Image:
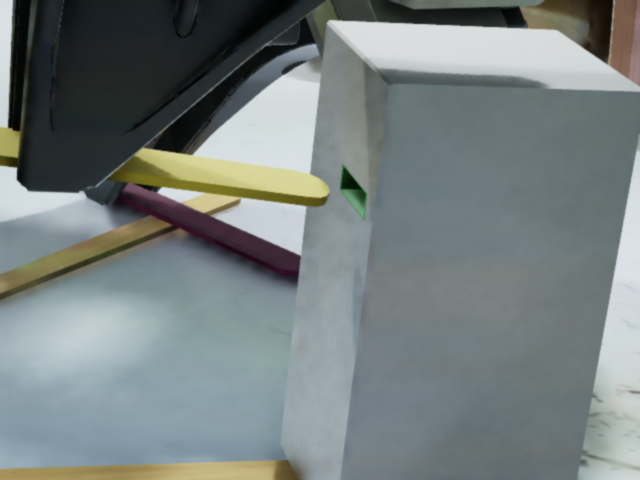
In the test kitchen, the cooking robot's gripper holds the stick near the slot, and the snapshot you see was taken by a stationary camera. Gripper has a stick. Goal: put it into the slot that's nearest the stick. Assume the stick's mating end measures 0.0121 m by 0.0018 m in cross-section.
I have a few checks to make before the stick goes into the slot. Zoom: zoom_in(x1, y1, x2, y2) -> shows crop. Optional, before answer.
zoom_in(50, 10, 370, 330)
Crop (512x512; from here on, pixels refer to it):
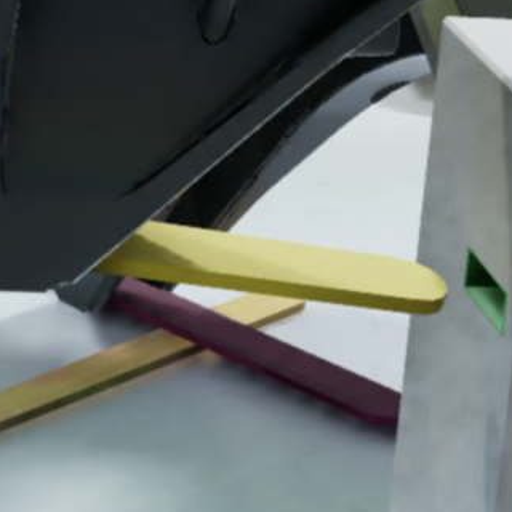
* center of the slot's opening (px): (484, 290)
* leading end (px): (443, 290)
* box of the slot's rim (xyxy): [465, 249, 505, 333]
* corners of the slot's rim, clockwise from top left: (469, 249), (505, 294), (500, 333), (465, 286)
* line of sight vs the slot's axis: 73°
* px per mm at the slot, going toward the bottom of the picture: 8.9
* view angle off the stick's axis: 70°
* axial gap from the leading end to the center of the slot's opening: 5 mm
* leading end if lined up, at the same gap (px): (443, 289)
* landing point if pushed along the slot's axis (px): (484, 290)
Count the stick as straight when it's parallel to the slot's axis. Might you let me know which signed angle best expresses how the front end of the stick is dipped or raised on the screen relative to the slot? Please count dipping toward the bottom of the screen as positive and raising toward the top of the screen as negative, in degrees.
+7°
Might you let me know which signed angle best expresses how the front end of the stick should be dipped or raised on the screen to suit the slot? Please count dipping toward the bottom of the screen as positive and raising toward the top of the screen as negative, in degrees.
-7°
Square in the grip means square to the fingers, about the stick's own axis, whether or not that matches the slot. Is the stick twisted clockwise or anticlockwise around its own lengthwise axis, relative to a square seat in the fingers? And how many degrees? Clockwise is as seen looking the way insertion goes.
3° clockwise
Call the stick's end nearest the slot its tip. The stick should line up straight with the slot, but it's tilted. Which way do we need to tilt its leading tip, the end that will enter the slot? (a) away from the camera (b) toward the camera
b
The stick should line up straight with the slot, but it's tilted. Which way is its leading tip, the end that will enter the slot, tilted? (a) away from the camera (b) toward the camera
a
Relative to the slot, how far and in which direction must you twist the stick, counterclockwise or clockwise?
Twist it 4° counterclockwise.
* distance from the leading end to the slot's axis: 0 mm
